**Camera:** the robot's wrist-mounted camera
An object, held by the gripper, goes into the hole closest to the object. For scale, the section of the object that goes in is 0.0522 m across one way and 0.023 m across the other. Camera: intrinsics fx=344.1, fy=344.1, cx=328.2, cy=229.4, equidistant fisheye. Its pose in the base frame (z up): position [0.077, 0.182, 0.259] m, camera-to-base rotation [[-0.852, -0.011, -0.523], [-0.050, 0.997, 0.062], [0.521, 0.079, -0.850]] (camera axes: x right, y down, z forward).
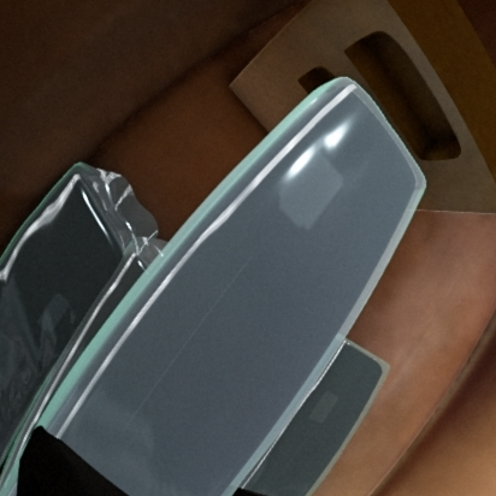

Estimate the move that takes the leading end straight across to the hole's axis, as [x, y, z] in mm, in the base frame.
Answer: [3.6, -3.2, 9.9]
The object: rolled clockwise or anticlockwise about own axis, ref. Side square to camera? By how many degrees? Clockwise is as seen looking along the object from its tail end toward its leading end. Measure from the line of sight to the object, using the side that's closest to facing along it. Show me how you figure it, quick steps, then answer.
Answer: Across its leading end, its midline runs from (330, 80) to (413, 191)
Square to the camera, that would run from (317, 95) to (432, 185)
So it's rolled about 24° clockwise
Final answer: 24 degrees clockwise
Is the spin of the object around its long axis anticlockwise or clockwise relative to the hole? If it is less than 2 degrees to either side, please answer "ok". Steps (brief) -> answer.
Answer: Across its leading end, its midline runs from (330, 80) to (413, 191)
Matched to the hole, that would run from (330, 80) to (413, 191)
So it's rolled about 0°
Final answer: ok
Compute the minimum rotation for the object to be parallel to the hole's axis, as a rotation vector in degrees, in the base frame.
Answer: [-3, 3, -1]
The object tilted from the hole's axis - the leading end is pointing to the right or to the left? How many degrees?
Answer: 3 degrees left
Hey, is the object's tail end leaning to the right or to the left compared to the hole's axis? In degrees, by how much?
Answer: 3 degrees right
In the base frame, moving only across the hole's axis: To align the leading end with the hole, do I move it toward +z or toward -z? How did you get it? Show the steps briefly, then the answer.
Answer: Move to the right ≈ -0.7 mm, along [-0.69, 0.62, 0.38]
Move further from the camera ≈ -11.0 mm, along [-0.28, 0.25, -0.93]
z: -0.7 × 0.38 + -11.0 × -0.93 = 10.0 mm
Final answer: +z
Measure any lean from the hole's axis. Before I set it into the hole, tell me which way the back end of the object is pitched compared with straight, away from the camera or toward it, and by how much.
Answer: Toward the camera by 3°
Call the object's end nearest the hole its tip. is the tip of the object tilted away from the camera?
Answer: yes
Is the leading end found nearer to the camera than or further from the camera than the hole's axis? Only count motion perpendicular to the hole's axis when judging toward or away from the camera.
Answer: further
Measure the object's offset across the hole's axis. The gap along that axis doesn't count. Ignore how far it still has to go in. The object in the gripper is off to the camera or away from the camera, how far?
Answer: Away from the camera, 11.0 mm.
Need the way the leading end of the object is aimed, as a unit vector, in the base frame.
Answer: [-0.65, -0.76, -0.07]
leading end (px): (375, 139)
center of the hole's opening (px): (407, 101)
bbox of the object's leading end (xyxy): [315, 76, 426, 191]
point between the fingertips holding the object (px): (115, 469)
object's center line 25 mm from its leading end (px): (336, 188)
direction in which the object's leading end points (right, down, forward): [0.56, -0.75, 0.35]
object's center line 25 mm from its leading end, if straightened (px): (332, 187)
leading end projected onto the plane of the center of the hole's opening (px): (395, 117)
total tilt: 4 degrees
